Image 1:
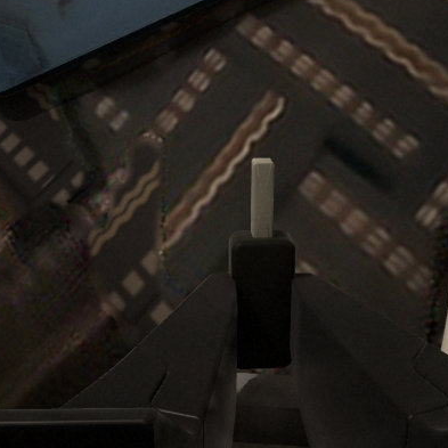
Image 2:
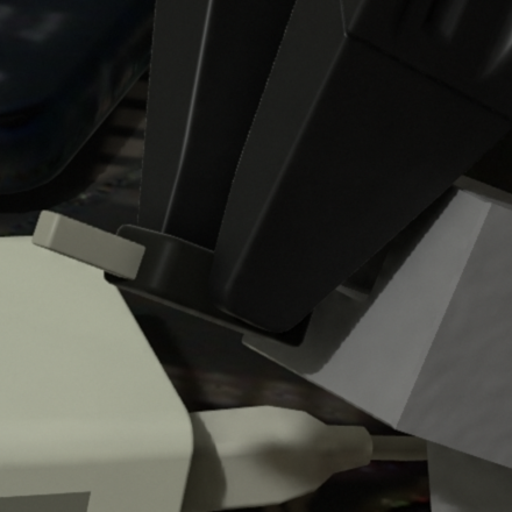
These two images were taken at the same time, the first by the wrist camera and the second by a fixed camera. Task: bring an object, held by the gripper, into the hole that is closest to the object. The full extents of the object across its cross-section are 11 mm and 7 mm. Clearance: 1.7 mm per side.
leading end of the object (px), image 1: (259, 360)
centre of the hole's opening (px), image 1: (272, 424)
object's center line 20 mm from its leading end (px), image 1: (261, 256)
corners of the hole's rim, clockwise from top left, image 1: (232, 404), (313, 409), (317, 447), (227, 441)
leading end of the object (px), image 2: (288, 315)
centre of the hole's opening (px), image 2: (348, 245)
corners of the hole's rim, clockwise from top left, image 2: (330, 187), (400, 222), (365, 305), (296, 268)
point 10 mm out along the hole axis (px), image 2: (284, 222)
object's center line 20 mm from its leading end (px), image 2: (159, 266)
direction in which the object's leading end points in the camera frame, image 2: [0.69, 0.30, 0.66]
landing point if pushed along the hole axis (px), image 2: (327, 329)
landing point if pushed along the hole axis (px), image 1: (259, 391)

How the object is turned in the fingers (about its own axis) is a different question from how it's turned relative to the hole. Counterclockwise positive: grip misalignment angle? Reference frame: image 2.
+2.2°

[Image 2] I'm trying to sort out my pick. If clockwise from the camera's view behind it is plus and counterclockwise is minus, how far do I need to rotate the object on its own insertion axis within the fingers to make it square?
2.2°

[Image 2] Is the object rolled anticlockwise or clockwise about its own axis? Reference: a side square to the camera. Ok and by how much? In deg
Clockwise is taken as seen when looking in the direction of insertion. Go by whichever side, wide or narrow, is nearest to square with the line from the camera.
3.3° anticlockwise

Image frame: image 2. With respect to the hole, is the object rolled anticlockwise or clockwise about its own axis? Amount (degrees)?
8.4° anticlockwise

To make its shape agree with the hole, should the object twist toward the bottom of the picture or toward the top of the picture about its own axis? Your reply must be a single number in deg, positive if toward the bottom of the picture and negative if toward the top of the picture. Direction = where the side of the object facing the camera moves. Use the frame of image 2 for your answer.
+8.4

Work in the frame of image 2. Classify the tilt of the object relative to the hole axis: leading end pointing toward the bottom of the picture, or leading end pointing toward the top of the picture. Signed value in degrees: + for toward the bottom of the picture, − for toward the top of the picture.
+1.0

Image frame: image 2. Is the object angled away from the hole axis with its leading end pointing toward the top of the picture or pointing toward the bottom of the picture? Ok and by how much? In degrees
1.0° down

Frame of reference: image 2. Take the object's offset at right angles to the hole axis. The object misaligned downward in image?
Yes

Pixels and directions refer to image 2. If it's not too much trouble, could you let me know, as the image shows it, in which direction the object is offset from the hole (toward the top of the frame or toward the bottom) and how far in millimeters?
Toward the bottom of the frame, 9.9 mm
